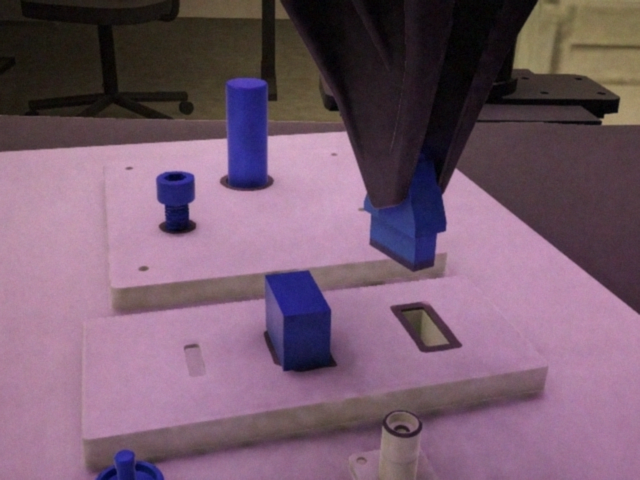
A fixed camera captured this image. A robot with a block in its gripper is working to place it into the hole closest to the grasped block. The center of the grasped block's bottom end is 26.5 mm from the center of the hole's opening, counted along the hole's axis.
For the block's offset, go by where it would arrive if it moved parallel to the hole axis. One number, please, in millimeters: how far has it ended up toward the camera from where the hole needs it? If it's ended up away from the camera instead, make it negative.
+10.2 mm
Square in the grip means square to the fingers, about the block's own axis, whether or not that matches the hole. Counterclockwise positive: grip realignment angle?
-4°
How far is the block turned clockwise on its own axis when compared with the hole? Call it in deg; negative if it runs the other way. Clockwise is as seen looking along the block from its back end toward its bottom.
-16
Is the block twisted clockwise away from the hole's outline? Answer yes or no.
No
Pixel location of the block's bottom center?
[400, 255]
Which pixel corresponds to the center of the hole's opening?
[424, 325]
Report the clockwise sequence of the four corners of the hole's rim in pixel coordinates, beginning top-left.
[399, 309], [423, 306], [452, 343], [426, 347]
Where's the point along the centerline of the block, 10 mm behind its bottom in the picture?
[403, 218]
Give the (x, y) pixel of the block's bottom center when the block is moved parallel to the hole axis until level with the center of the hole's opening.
[392, 342]
